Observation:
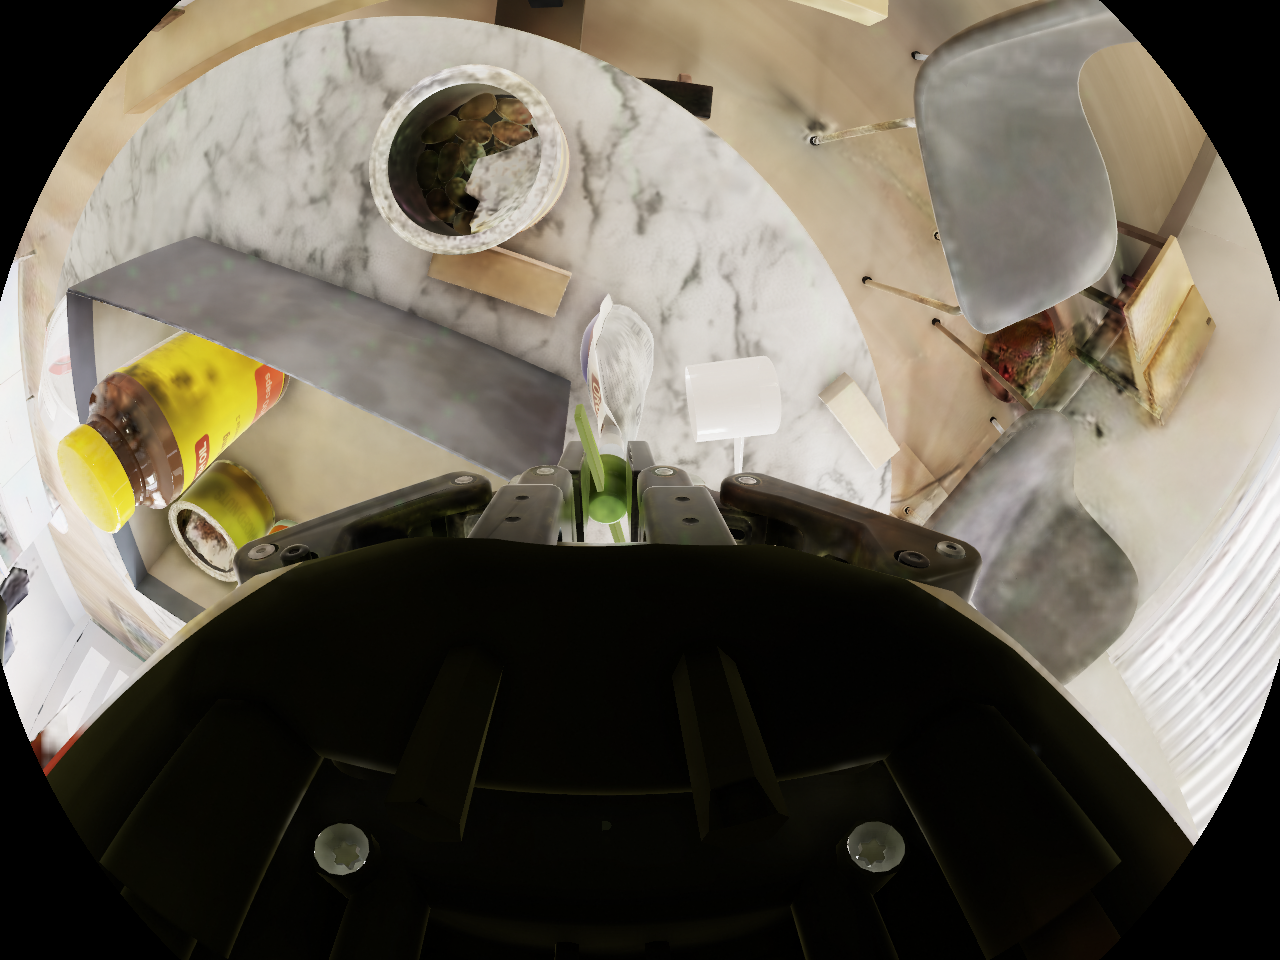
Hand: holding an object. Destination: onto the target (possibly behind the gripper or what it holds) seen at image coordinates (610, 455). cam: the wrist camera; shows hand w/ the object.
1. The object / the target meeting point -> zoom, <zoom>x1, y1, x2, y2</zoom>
<zoom>560, 410, 670, 520</zoom>
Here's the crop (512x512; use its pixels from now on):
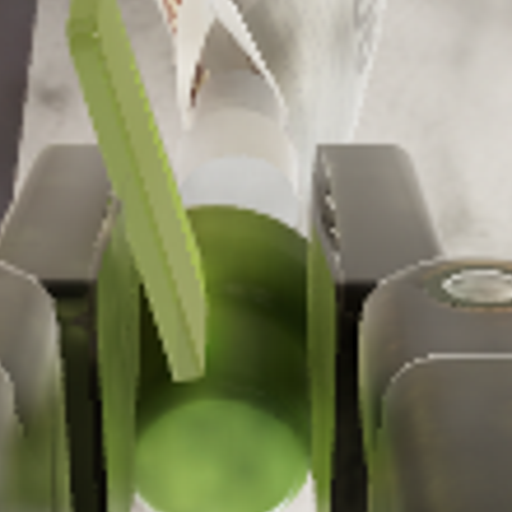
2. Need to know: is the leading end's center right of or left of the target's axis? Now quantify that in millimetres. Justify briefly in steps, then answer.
Leading end at (216, 290), target at (236, 210)
Gap along the axis ≈ 10.8 mm
Pushed straight on, it lands at (216, 212)
Its miss has a component of 20.8 px left
Scale that way ≈ 12.8 px/mm
Offset = 20.8 / 12.8 = 1.6 mm
Answer: 1.6 mm left
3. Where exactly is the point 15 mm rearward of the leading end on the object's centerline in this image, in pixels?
(213, 414)
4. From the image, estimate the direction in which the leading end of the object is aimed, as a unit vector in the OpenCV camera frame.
[-0.04, -0.58, 0.82]
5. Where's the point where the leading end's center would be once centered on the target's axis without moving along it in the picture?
(238, 287)
